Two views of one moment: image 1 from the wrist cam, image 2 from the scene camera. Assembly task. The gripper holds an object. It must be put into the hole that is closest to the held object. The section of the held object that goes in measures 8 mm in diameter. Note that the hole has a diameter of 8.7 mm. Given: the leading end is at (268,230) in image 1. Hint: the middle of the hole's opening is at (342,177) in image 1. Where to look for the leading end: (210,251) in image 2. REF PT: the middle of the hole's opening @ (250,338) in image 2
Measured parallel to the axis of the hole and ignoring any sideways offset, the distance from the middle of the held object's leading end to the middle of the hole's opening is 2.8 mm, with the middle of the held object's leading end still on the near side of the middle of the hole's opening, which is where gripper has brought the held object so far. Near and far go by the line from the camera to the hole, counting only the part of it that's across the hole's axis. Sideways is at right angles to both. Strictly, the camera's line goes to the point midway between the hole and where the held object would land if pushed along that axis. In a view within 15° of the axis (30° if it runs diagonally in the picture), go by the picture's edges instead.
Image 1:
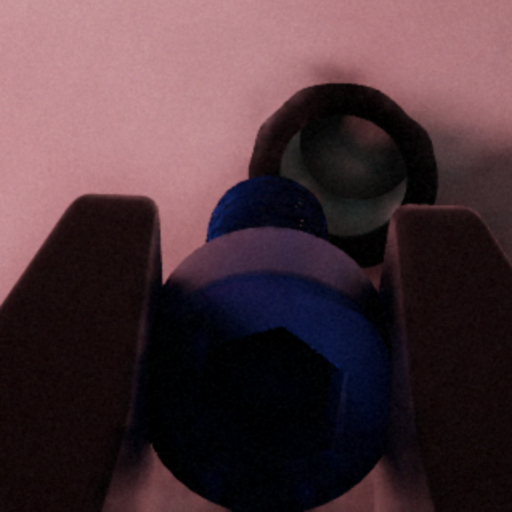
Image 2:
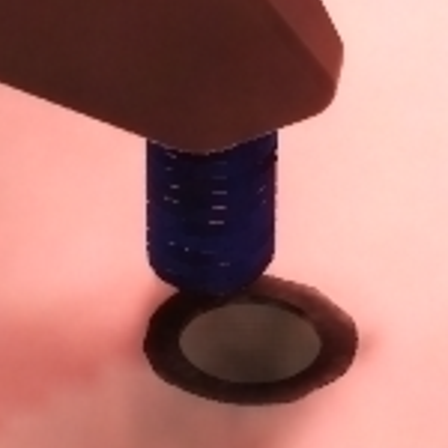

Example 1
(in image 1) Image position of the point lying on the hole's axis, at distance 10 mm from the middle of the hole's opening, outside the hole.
(323,219)

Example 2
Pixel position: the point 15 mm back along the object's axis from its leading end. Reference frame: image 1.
(268,305)

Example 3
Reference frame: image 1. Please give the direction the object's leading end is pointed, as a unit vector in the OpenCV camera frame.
[0.05, -0.24, 0.97]

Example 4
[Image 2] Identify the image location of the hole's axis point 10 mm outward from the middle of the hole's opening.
(254,206)

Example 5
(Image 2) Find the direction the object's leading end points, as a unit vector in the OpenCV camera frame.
[0.02, 0.73, 0.69]

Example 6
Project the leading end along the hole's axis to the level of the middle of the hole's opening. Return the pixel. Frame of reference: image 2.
(210,287)

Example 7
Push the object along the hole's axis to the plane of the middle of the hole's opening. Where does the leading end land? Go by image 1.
(274,218)

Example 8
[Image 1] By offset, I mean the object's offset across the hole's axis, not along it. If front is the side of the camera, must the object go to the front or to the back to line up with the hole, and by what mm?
To the front, 4.9 mm.

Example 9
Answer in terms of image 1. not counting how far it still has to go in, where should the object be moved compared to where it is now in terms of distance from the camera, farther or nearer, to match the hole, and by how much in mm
nearer, 4.9 mm

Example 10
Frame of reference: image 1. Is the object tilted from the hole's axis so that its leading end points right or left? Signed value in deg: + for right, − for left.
-9

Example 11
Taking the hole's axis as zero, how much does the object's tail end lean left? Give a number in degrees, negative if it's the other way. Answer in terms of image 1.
-9
